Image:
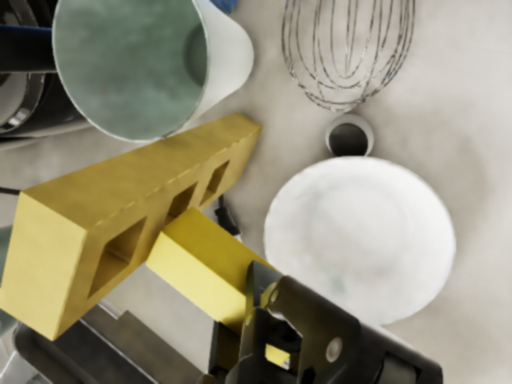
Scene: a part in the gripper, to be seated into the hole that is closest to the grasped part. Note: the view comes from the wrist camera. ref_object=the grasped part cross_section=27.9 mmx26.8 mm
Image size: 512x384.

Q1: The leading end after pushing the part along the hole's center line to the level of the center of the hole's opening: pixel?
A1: x=163, y=230
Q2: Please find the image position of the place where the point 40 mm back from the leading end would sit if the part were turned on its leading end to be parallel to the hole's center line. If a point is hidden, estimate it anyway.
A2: x=236, y=273
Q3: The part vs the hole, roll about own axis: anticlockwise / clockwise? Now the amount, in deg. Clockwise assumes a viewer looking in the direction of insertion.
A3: Anticlockwise, 9°
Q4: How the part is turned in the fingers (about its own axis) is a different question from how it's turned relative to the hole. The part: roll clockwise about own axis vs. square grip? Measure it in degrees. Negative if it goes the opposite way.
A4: -14
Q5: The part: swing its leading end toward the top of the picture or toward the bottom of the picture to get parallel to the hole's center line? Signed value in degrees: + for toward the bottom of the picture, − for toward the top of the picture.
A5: +7
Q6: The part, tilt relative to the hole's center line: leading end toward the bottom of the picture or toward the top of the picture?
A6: Up
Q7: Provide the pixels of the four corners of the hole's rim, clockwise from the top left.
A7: x=173, y=197, x=198, y=180, x=181, y=221, x=155, y=242
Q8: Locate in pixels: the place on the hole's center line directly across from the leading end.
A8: x=183, y=213
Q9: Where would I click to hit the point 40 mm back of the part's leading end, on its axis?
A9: x=231, y=282
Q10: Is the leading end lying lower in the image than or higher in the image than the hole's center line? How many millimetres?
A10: Lower, 13 mm
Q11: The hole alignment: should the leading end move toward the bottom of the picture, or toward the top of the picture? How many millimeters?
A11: Up, 13 mm
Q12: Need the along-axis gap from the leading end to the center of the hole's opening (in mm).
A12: 3 mm
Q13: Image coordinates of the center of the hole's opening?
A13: x=178, y=210
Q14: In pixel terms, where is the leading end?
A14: x=168, y=234
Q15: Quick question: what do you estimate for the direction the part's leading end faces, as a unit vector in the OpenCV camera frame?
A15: [-0.80, -0.59, 0.11]
